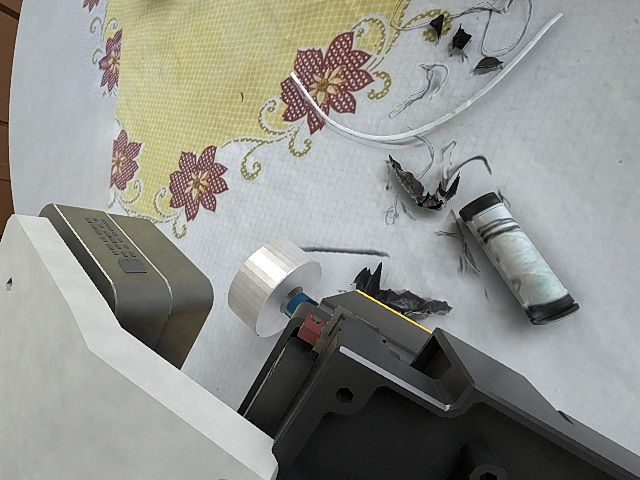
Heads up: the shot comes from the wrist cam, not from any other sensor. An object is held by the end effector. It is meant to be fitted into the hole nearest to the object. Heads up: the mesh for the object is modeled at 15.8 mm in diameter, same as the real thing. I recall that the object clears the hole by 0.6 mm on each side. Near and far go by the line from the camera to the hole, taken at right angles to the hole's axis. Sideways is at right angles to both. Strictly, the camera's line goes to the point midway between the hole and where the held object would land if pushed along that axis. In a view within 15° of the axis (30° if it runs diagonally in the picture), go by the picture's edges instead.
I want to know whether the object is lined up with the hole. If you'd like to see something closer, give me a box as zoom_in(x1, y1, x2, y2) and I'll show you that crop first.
zoom_in(240, 250, 340, 350)
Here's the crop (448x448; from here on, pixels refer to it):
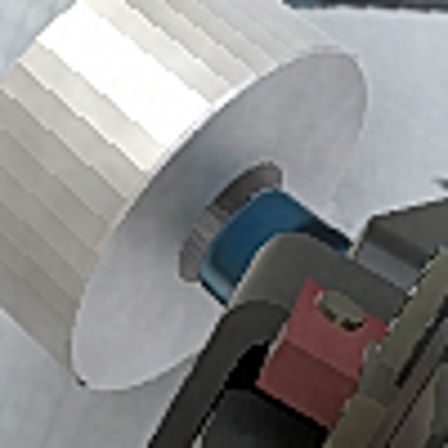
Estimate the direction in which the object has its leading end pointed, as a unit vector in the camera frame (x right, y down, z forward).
[-0.74, -0.52, 0.43]
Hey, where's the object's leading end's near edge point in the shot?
(224, 221)
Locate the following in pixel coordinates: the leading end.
(242, 237)
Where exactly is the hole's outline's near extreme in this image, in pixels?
(209, 203)
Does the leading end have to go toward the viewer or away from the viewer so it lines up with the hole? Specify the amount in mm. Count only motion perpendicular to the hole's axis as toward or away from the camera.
3 mm toward
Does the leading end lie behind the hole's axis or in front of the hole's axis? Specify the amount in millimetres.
3 mm behind
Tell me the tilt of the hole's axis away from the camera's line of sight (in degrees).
68
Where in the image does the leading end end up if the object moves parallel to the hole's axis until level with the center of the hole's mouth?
(237, 232)
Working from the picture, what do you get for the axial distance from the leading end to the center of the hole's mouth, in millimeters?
1
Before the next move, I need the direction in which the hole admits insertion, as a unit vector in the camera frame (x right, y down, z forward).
[-0.75, -0.52, 0.42]
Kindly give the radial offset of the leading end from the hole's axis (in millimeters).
3
